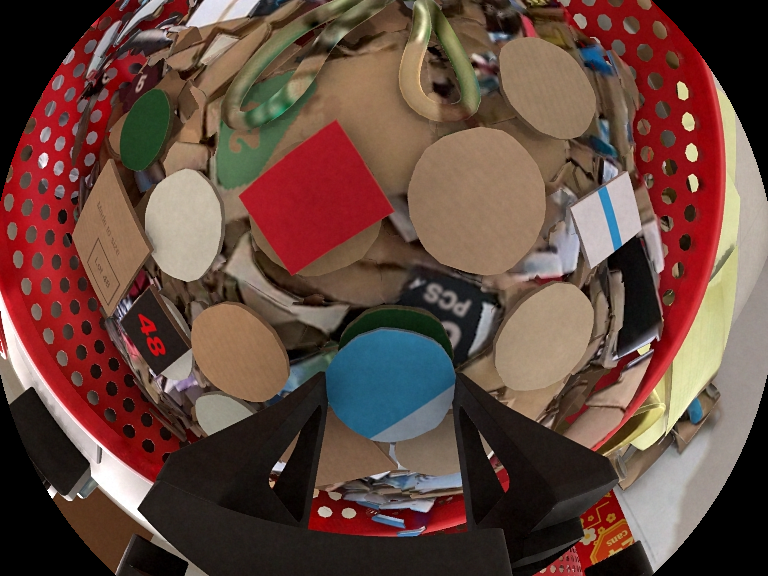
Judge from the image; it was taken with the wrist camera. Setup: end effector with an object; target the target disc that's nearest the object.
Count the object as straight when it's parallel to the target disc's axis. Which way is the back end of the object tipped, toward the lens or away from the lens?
Toward the lens
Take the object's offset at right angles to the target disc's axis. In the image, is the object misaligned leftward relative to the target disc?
Yes
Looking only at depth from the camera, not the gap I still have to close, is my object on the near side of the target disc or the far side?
It's on the far side.
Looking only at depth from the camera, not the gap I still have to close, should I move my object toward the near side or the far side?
Toward the near side.
